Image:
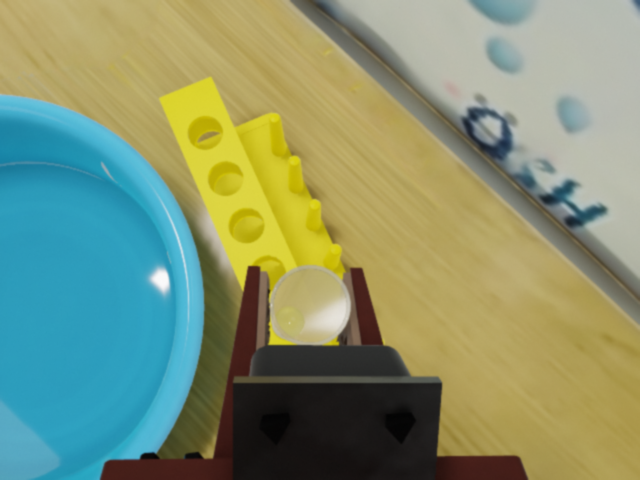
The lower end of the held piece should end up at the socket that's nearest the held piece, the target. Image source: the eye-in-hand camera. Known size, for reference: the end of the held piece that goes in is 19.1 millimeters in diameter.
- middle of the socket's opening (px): (289, 322)
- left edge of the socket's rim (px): (270, 322)
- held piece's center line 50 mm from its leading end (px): (291, 320)
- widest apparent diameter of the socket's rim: 38 px
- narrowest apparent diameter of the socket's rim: 37 px
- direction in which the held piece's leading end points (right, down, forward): [-0.08, 0.16, 0.98]
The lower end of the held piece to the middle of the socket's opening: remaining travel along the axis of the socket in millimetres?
Unclear when looking along the axis: probably 1 to 37 mm. A side view would settle it.
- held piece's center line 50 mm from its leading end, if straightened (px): (285, 320)
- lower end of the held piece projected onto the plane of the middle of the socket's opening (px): (288, 322)
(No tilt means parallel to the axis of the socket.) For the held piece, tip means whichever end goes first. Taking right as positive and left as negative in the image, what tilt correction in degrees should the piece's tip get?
3°
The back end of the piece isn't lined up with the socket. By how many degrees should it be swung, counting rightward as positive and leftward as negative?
-3°
